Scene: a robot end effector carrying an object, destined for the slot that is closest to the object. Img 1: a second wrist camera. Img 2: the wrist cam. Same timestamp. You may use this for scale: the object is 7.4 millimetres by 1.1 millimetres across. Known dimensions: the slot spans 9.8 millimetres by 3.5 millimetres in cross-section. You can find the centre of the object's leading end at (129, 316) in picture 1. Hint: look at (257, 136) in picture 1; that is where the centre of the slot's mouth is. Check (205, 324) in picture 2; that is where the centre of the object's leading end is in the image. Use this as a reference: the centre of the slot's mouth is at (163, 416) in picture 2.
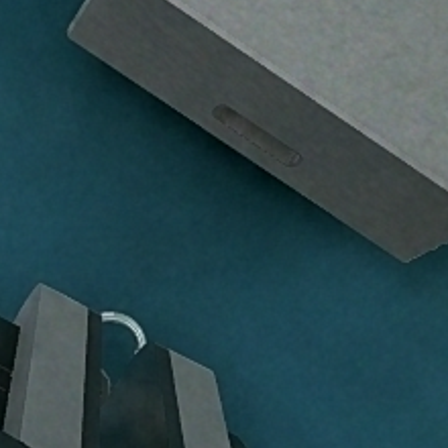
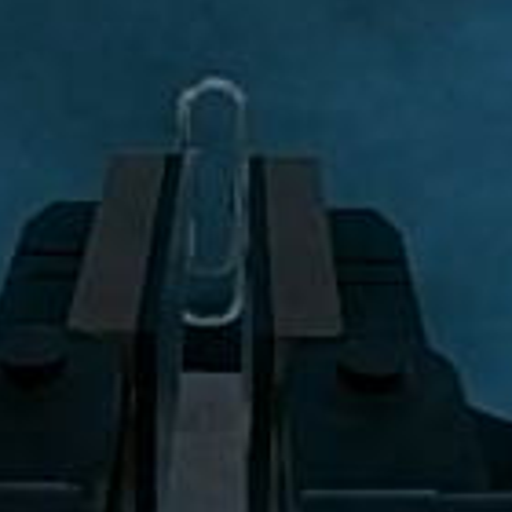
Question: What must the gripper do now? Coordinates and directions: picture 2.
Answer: Tilt the object's back end 8 deg right and 26 deg toward the camera, pivoting on its leading end. Roll it 5 deg counterclockwise, as seen from its back end. Shift the object 2.0 mm left. Then guide it straight in.
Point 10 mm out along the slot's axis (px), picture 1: (212, 212)
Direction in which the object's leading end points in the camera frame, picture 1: [0.51, -0.83, -0.22]
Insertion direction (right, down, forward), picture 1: [0.50, -0.83, 0.25]
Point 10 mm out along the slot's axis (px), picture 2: (171, 380)
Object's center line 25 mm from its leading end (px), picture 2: (219, 107)
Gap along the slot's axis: 24.6 mm
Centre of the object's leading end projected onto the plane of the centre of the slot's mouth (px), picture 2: (181, 419)
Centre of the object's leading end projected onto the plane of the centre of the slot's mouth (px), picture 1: (242, 125)
